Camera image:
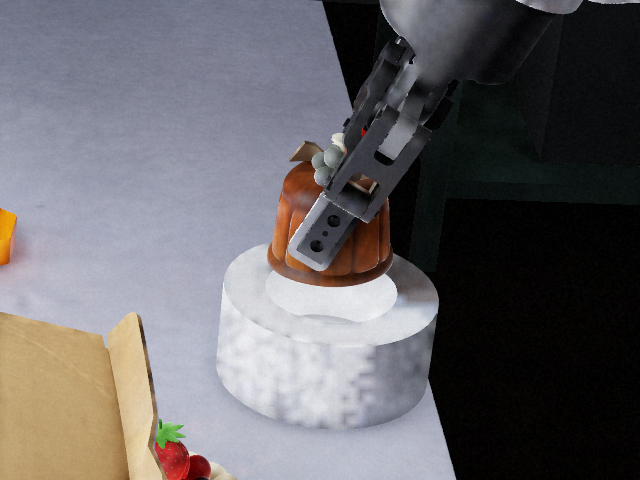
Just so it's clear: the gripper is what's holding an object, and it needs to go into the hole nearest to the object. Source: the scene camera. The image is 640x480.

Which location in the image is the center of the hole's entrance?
(331, 288)

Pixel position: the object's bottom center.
(330, 259)

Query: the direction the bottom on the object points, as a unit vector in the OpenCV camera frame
[-0.04, 0.89, 0.46]

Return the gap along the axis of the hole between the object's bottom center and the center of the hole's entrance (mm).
8

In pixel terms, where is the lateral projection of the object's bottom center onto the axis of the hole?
(333, 275)

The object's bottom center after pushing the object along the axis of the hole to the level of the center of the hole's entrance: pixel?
(328, 273)

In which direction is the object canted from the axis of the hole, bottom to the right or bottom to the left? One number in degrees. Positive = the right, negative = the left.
4

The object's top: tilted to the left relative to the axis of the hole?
yes

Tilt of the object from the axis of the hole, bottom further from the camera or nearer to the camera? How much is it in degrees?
1° nearer

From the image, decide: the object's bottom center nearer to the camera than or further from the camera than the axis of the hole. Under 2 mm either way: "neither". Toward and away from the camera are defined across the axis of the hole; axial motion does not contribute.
further

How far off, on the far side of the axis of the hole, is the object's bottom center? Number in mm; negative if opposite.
15

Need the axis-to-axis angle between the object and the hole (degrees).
4
